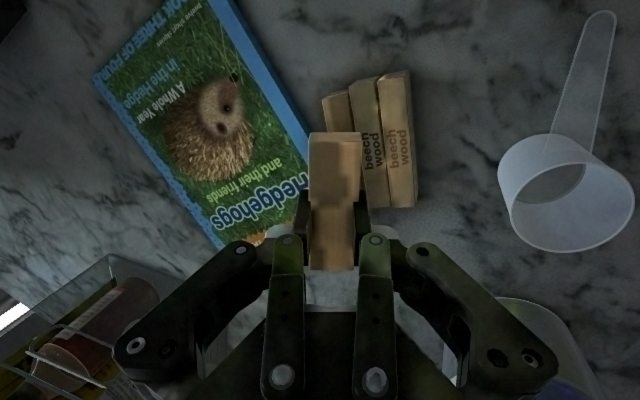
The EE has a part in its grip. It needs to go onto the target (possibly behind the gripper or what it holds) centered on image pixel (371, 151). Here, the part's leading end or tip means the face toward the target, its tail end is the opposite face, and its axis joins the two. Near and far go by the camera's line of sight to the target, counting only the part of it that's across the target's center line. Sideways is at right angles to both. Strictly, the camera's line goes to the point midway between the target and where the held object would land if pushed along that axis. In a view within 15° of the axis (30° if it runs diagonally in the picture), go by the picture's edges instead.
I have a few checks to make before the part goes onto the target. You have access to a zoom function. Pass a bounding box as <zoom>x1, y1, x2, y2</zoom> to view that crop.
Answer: <zoom>200, 0, 520, 320</zoom>
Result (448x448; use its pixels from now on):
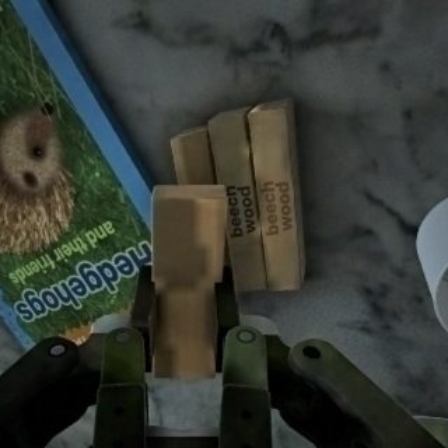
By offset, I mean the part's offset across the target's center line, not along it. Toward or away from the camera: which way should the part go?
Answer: Toward the camera
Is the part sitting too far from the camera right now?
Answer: Yes
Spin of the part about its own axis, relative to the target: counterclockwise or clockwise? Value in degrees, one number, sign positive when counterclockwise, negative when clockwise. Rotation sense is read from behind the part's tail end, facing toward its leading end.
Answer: -13.2
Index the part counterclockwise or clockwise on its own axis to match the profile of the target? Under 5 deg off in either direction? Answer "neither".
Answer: Counterclockwise
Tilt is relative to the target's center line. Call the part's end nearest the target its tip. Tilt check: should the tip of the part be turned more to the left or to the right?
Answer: right
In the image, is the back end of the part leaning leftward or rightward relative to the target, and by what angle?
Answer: Rightward, 13.7°
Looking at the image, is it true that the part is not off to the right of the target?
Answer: Yes
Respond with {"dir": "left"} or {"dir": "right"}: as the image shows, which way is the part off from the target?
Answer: {"dir": "left"}
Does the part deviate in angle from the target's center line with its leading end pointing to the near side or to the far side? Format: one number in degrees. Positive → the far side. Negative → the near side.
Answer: 6.3
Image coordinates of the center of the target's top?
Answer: [239, 211]
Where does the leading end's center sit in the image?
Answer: [186, 278]
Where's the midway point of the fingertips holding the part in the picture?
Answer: [185, 285]
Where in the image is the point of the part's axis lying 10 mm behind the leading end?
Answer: [186, 290]
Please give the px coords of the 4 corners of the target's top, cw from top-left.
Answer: [205, 121], [244, 114], [269, 290], [235, 292]
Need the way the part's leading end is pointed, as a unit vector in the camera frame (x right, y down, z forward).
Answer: [0.04, -0.47, 0.88]
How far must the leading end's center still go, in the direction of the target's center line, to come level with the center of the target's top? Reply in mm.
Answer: 25.9 mm
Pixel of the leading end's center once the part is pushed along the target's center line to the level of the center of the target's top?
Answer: [201, 251]
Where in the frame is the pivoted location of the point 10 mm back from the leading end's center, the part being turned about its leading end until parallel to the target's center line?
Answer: [179, 290]
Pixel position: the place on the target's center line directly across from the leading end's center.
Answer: [228, 234]
